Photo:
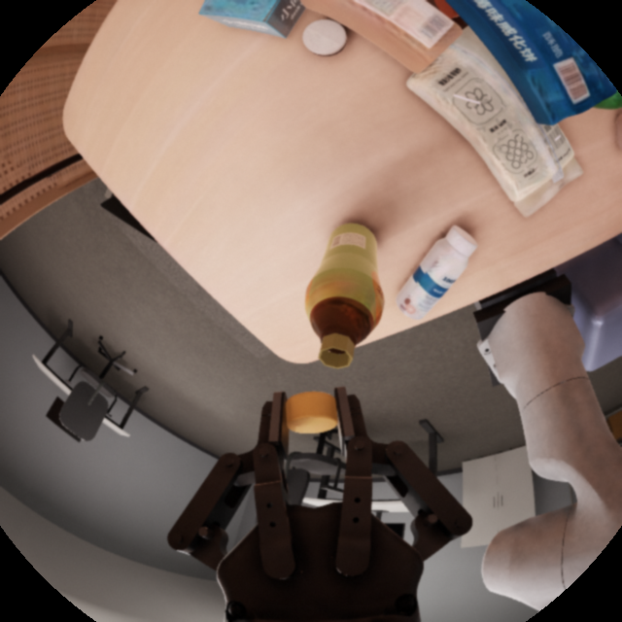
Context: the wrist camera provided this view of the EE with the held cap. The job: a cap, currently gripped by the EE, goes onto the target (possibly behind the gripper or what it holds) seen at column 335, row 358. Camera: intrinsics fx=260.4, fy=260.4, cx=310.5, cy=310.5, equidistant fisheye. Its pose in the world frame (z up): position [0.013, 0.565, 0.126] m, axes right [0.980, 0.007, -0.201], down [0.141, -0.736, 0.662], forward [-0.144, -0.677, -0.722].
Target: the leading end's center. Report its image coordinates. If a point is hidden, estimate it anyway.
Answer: [310, 402]

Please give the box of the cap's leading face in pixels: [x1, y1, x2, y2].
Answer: [285, 390, 335, 411]

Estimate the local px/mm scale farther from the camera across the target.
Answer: 0.8

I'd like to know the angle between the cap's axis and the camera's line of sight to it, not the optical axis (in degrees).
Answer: 65 deg

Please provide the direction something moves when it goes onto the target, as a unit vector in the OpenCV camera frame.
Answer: [0.20, -0.66, 0.72]

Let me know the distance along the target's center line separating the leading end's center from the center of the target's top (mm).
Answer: 40 mm

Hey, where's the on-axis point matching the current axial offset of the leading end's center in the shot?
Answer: [326, 407]

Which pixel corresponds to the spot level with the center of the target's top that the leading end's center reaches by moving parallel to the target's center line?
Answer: [322, 352]

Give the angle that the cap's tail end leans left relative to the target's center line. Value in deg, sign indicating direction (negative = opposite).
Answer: -15

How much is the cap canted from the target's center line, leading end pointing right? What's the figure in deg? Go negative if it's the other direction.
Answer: -15

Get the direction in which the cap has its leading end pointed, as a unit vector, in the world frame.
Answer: [-0.26, 0.04, -0.96]

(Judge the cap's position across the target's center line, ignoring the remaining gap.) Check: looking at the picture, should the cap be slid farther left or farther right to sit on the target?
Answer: Farther right

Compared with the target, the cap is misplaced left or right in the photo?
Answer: Left

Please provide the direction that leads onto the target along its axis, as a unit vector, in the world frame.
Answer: [0.00, 0.00, -1.00]

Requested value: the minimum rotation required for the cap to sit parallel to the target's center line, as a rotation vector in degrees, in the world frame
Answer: [-2, -15, 0]

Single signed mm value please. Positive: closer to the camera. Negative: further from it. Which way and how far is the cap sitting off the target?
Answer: 3

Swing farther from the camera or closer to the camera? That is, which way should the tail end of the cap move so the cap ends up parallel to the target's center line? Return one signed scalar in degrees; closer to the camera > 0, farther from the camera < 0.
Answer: 1

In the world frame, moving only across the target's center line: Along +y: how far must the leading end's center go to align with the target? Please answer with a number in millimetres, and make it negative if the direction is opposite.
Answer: -4
